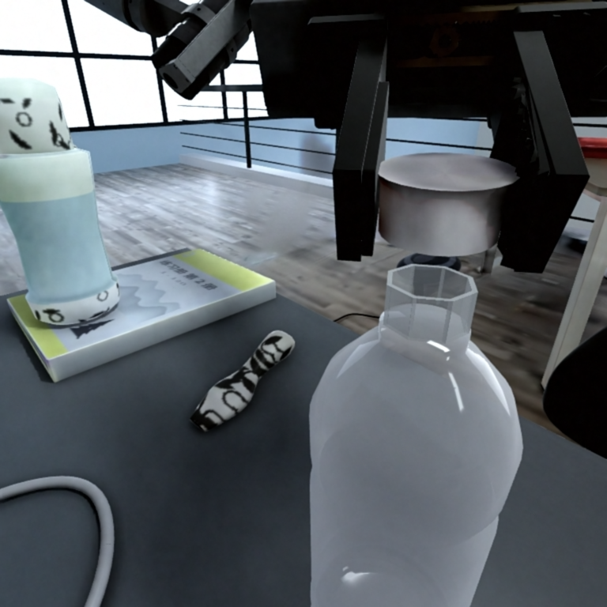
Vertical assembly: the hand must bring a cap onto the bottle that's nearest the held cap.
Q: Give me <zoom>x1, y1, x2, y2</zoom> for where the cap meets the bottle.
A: <zoom>320, 130, 520, 330</zoom>
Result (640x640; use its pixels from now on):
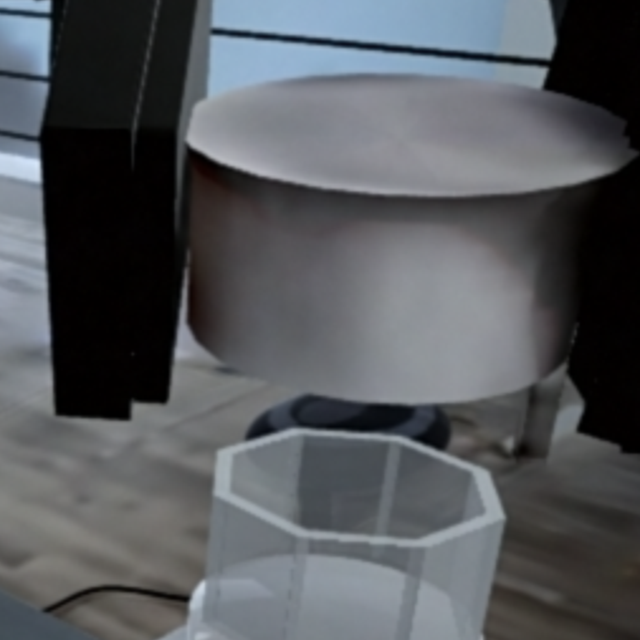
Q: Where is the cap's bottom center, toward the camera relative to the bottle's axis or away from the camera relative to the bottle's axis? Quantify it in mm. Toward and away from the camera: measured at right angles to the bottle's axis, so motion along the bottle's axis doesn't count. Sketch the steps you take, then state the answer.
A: Bottom at (372,321), bottle at (353,482)
Gap along the axis ≈ 15.0 mm
Pushed straight on, it lands at (349,481)
Its miss has a component of 0.5 px away from the camera
Scale that way ≈ 4.38 px/mm
Offset = 0.5 / 4.38 = 0.1 mm
Answer: Away, 0.1 mm
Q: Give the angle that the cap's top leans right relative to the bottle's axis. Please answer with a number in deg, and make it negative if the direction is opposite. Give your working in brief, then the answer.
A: Bottom at (372,321)
10 mm back along its center line: (389,207)
If it were straight, that would be at (389,204)
The difference has a component of 0.1 px left
At about 12.81 px/mm, that's 0.1 / 12.81 = 0.0 mm
Its top leans asin(0.0 / 10) = 0° that way
Answer: 0
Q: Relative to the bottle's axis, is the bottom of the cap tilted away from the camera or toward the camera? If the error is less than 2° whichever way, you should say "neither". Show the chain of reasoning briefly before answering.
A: If it were straight, the cap would be seen about 73° from end-on
It's seen about 67° from end-on
Its top leans 73 - 67 = 6° toward the camera, so its bottom points away from the camera
Answer: Away
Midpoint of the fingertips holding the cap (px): (394,296)
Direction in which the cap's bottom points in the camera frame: [0.04, 0.84, 0.54]
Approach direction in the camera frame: [0.01, 0.89, 0.46]
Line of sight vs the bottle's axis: 67°
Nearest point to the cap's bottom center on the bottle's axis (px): (377,322)
